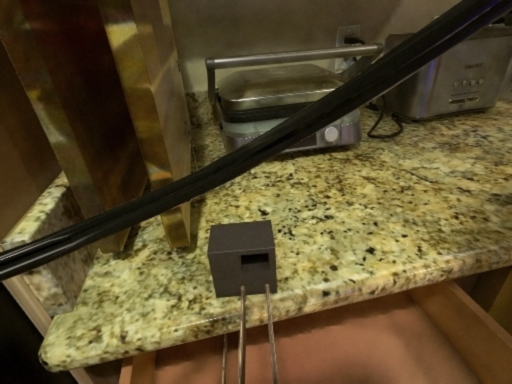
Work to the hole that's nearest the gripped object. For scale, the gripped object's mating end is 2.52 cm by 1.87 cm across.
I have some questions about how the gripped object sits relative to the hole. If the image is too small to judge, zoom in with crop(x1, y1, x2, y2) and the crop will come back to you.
crop(160, 154, 390, 384)
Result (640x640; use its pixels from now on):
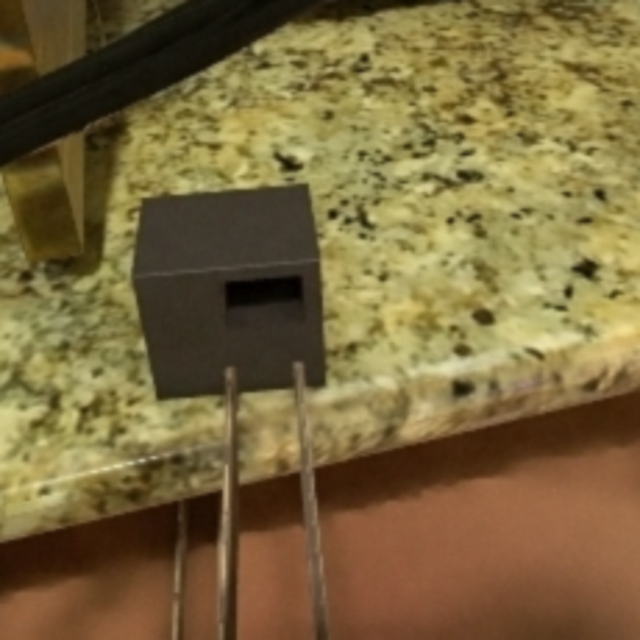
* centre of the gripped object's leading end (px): (265,386)
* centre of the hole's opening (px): (263,302)
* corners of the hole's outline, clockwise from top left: (219,282), (302,275), (305,321), (226,328)
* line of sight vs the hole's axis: 44°
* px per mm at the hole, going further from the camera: 2.1
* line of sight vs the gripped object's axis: 36°
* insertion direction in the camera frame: [-0.05, -0.51, 0.86]
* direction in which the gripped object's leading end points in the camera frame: [-0.02, -0.29, 0.96]
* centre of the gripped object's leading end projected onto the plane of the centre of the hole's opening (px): (261,315)
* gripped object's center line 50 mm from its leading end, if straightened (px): (275,536)
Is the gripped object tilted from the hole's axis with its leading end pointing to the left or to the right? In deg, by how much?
right, 1°
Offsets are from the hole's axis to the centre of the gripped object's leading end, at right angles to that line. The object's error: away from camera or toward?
Away from the camera.
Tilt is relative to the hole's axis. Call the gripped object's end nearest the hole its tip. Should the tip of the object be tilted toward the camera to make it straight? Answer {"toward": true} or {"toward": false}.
{"toward": true}
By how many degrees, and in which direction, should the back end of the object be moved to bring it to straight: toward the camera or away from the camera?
14°, away from the camera
